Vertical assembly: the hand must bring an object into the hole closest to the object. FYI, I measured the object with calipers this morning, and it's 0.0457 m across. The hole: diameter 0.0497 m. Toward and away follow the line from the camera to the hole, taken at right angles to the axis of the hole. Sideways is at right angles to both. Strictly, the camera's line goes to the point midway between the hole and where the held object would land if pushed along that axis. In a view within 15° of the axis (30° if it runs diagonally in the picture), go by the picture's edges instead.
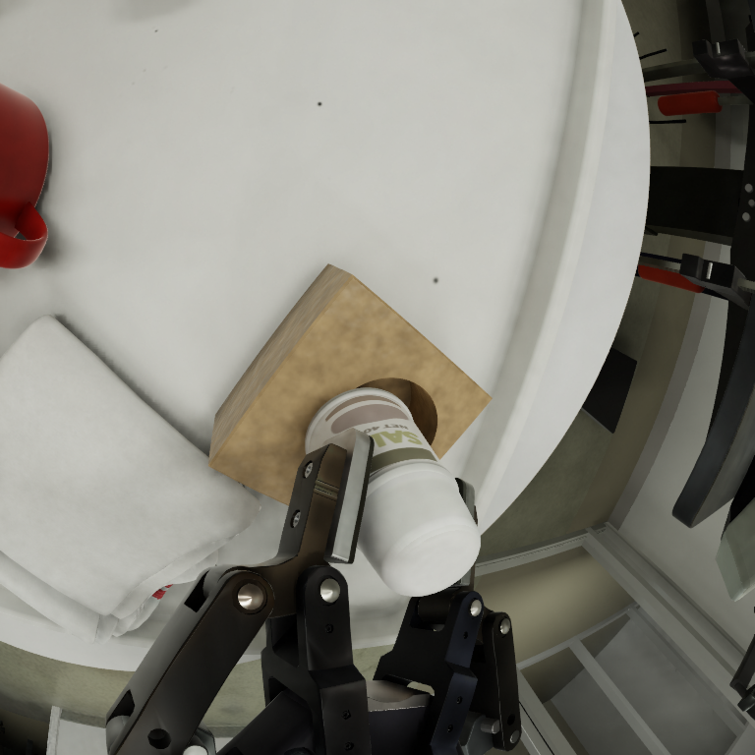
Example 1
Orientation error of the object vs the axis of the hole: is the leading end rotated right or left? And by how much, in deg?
Left, 1°
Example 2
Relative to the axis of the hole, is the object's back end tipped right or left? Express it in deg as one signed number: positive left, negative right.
-1
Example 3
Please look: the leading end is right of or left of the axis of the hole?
Left
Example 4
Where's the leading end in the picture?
[360, 439]
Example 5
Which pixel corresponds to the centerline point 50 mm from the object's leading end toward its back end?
[408, 518]
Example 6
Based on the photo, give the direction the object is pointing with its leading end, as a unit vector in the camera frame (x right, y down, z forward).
[-0.32, -0.34, 0.88]
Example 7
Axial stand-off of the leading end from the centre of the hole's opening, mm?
1.5 mm
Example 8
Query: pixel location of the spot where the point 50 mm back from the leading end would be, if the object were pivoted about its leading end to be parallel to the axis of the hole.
[405, 521]
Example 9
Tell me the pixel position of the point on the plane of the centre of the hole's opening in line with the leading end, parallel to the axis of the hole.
[359, 437]
